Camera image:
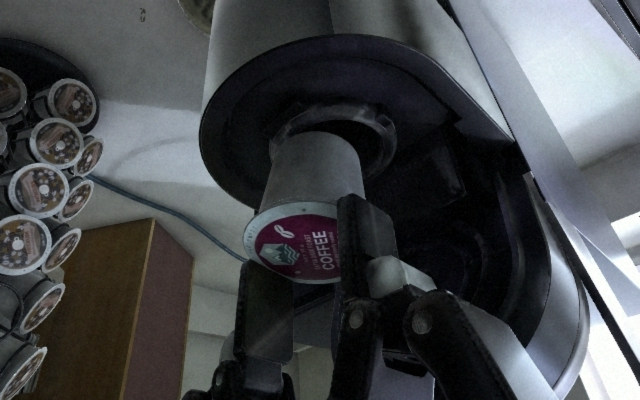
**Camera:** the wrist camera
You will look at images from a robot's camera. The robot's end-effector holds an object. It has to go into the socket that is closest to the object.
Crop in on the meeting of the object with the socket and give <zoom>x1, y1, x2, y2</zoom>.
<zoom>230, 80, 460, 310</zoom>
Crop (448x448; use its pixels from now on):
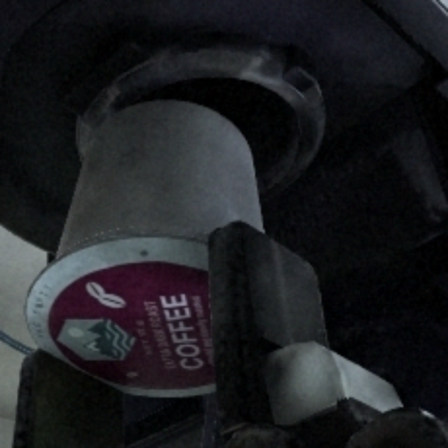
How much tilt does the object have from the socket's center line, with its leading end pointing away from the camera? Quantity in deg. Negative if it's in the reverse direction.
+8
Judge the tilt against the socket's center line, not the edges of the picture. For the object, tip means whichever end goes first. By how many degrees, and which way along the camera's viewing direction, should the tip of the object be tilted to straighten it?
8° toward the camera
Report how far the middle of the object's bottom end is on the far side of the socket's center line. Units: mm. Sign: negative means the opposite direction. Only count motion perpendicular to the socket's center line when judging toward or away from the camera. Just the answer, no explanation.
-3.2
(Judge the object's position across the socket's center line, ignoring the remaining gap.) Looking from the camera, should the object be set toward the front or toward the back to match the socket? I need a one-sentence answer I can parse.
It should be set toward the back.
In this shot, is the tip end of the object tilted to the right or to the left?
It's tilted to the right.
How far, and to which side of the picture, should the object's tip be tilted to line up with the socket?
6° to the left
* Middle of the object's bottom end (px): (169, 164)
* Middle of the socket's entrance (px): (203, 151)
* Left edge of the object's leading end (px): (87, 168)
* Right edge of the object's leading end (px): (252, 160)
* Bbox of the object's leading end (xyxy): [86, 97, 253, 221]
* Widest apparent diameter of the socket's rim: 201 px
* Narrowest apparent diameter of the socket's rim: 131 px
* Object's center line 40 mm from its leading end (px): (160, 306)
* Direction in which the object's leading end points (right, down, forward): [0.04, -0.74, 0.68]
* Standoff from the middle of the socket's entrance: 5.3 mm
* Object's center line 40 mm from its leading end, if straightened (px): (185, 320)
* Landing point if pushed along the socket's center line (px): (167, 146)
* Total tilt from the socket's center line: 10°
